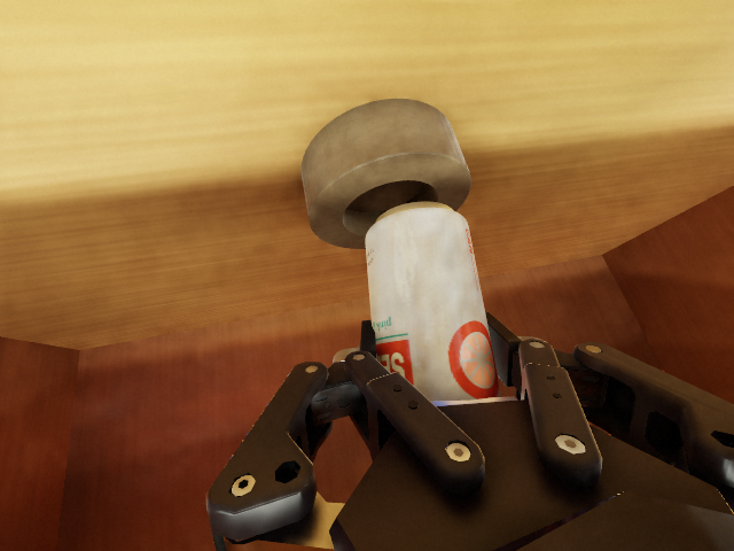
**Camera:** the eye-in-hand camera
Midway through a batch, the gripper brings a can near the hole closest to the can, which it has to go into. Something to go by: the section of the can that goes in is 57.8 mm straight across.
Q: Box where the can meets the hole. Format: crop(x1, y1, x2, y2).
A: crop(220, 40, 630, 450)
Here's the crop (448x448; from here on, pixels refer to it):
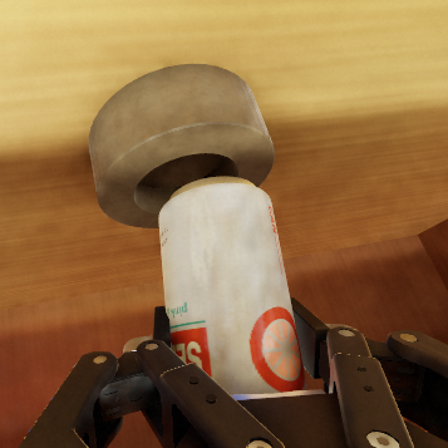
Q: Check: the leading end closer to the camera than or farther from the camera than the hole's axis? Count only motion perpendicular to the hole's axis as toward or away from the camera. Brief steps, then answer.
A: Leading end at (211, 199), hole at (186, 188)
Gap along the axis ≈ 15.5 mm
Pushed straight in, it lands at (204, 174)
Its miss has a component of 7.4 px closer to the camera
Scale that way ≈ 0.92 px/mm
Offset = 7.4 / 0.92 = 8.0 mm
Answer: Closer
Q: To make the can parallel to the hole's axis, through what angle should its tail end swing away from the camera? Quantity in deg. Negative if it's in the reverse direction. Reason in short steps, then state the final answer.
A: If it were straight, the can would be seen about 63° from end-on
It's seen about 63° from end-on
Its tail end leans 63 - 63 = 0°
Answer: 0
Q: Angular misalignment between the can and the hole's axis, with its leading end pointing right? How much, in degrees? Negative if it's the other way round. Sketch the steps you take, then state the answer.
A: Leading end at (211, 199)
50 mm back along its center line: (224, 292)
If it were straight, that would be at (238, 289)
The difference has a component of 15.1 px left
At about 2.11 px/mm, that's 15.1 / 2.11 = 7.2 mm
Its tail end leans asin(7.2 / 50) = 8° that way, so its leading end points right
Answer: 8
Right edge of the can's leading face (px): (257, 191)
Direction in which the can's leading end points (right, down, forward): [-0.07, -0.95, 0.30]
